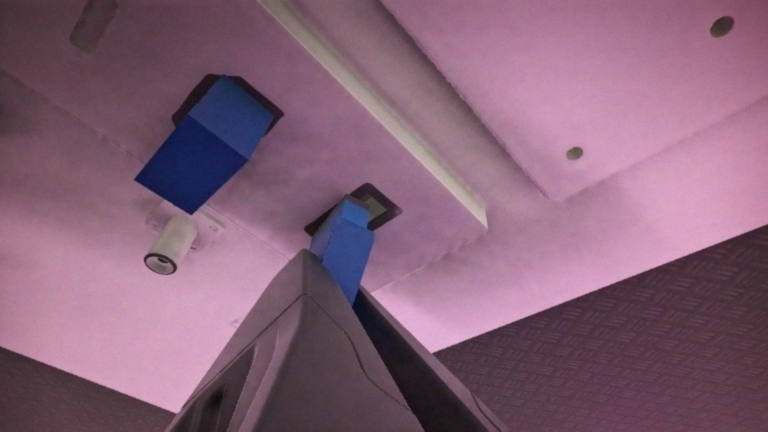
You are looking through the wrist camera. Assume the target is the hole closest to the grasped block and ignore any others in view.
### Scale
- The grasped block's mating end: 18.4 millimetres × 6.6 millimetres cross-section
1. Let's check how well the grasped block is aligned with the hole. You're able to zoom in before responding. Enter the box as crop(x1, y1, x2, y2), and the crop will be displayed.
crop(250, 110, 430, 290)
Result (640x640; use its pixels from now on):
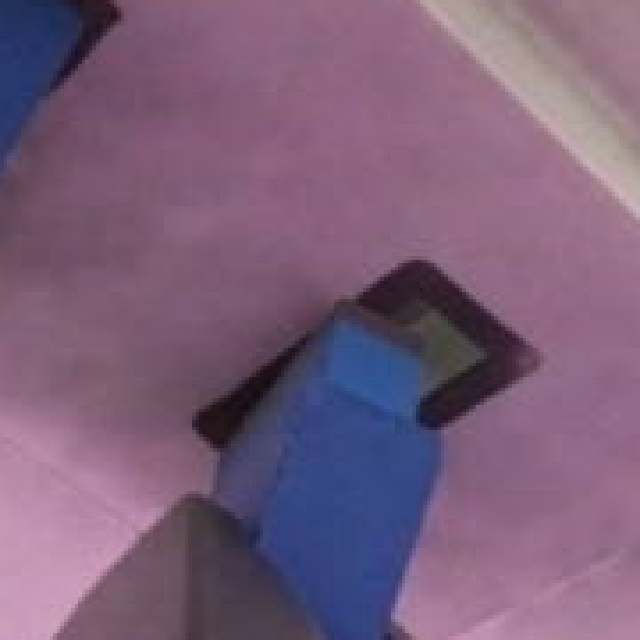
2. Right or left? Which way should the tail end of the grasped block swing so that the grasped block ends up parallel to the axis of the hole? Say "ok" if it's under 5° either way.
ok
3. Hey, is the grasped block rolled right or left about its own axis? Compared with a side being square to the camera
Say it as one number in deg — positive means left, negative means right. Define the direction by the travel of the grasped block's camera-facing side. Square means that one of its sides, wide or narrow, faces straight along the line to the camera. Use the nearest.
-19.8
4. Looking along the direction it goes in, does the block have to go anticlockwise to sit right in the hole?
No
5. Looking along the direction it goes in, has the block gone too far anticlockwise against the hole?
Yes
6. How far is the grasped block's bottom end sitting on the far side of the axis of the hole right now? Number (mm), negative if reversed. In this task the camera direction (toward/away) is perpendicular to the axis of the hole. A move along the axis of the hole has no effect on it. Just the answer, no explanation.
-0.3
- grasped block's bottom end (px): x=319, y=399
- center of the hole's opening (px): x=358, y=394
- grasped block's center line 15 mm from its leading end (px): x=284, y=564
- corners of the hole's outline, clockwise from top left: x=229, y=427, x=418, y=295, x=495, y=360, x=305, y=482
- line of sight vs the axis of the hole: 43.9°
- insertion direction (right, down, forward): [0.07, -0.67, 0.74]
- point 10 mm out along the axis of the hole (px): x=339, y=498
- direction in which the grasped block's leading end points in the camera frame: [0.06, -0.68, 0.73]
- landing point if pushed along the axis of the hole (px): x=322, y=384
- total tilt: 0.3°
